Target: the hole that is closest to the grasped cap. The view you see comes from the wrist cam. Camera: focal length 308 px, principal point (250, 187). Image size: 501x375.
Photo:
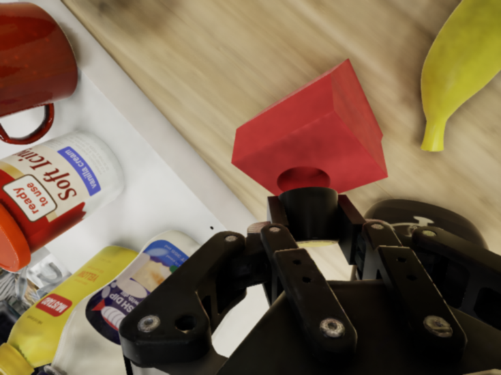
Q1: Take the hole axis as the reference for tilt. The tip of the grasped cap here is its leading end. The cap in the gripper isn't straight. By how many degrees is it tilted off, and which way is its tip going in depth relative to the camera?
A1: 17°, tip toward the camera
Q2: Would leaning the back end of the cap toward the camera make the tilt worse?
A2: No
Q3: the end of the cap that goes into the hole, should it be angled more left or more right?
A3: right
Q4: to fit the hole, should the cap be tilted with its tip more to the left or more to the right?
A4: right
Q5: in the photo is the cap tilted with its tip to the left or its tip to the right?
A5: left
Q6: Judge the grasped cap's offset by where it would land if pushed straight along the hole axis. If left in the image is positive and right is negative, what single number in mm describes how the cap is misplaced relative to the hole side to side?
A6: -2 mm
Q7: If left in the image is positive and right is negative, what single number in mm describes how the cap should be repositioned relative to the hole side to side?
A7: +2 mm
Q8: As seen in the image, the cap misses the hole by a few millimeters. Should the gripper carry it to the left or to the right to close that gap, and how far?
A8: To the left, 2 mm
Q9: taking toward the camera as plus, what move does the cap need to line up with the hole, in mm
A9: -24 mm
